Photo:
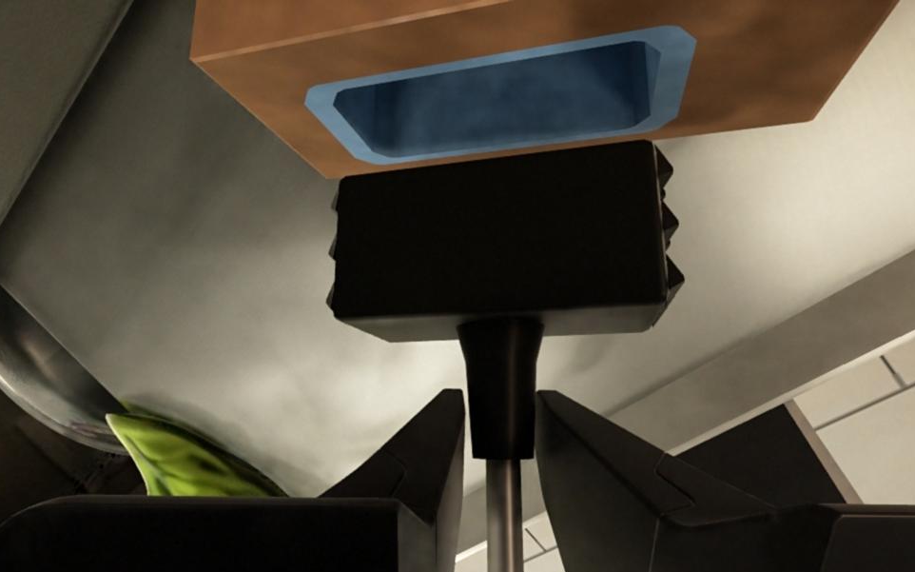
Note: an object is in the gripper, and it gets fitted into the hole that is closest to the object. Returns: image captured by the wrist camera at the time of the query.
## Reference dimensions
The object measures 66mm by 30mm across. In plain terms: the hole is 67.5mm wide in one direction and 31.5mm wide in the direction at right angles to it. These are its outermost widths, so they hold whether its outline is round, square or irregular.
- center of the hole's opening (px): (493, 110)
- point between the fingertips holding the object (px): (491, 413)
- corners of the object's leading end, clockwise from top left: (333, 173), (659, 132), (642, 201), (385, 226)
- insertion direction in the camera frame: [0.01, -0.98, 0.20]
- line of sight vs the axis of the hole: 58°
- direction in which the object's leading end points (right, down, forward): [0.00, -0.97, 0.22]
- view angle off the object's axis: 65°
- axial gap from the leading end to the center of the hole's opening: 19.3 mm
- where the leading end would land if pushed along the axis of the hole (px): (496, 105)
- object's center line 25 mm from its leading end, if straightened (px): (498, 303)

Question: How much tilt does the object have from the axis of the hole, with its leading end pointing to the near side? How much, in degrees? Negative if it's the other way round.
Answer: -1

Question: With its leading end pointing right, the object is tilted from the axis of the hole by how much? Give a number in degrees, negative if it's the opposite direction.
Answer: -1

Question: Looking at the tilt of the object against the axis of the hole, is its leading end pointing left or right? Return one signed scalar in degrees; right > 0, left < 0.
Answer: -1

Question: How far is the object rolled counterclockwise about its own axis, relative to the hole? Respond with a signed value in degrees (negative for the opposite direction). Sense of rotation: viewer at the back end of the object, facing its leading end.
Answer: -1

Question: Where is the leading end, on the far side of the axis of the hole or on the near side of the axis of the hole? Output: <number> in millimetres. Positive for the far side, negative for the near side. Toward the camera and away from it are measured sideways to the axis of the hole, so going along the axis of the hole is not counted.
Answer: -1.8

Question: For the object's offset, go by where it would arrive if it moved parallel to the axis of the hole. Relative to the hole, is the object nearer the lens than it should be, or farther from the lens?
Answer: Nearer
